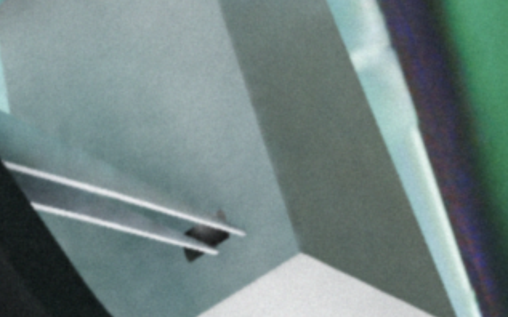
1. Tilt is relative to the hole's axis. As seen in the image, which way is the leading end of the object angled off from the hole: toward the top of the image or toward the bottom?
top

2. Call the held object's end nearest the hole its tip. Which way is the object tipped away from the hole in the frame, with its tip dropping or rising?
rising

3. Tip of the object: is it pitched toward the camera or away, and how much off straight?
Toward, 2.0°

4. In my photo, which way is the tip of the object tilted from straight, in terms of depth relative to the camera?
Toward the camera

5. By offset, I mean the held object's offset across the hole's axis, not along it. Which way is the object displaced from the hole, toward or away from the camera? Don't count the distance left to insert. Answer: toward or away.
toward

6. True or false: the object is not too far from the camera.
True
